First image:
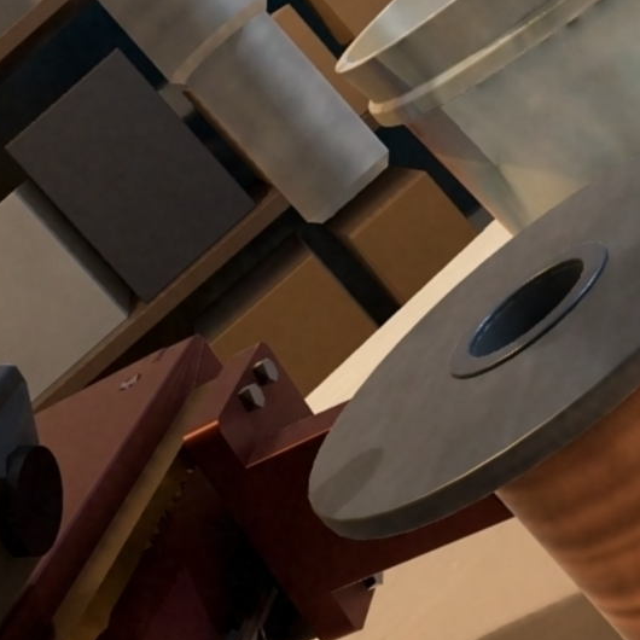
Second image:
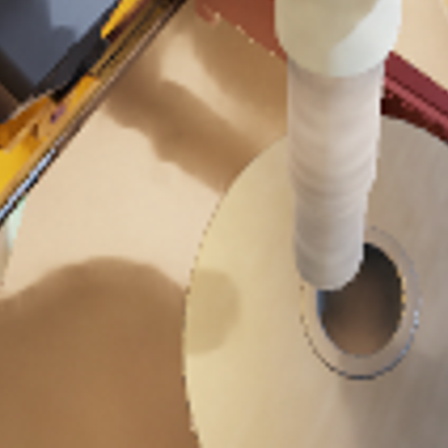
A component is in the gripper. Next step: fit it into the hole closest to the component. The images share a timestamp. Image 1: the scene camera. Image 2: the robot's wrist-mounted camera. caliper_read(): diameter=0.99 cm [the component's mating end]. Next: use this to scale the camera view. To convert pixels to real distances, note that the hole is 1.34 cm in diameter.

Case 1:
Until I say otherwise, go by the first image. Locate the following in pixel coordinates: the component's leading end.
[354, 194]
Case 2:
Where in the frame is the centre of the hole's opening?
[524, 307]
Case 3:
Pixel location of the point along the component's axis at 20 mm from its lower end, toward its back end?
[211, 31]
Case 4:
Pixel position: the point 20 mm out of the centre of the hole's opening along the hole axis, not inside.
[388, 149]
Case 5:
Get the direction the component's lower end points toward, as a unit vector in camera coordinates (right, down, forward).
[0.66, 0.75, -0.01]
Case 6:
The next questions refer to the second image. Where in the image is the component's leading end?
[327, 252]
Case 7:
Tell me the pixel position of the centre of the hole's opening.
[360, 295]
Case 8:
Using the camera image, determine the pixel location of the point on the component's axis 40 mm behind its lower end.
[336, 49]
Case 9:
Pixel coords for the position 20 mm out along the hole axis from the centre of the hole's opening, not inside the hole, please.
[365, 233]
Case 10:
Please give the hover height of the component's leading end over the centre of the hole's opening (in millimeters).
19.2 mm
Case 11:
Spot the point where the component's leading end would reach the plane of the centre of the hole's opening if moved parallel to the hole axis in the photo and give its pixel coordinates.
[326, 311]
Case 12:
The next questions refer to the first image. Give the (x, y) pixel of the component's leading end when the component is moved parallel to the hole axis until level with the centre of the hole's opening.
[488, 347]
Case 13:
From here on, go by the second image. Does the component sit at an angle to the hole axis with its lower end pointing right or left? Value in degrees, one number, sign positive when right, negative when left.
0
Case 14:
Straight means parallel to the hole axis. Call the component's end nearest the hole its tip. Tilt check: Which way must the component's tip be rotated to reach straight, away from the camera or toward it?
The tip must be rotated 7° away from the camera.
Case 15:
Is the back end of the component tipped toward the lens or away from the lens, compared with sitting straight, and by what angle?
Away from the lens, 7°
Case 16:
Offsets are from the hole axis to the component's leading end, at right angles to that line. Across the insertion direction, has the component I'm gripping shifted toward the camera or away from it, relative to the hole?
It has shifted toward the camera.
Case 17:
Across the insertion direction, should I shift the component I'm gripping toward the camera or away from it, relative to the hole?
I should shift it away from the camera.
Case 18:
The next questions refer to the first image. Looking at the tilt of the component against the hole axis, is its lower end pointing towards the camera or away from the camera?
towards
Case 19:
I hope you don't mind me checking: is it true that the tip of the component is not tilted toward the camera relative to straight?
No
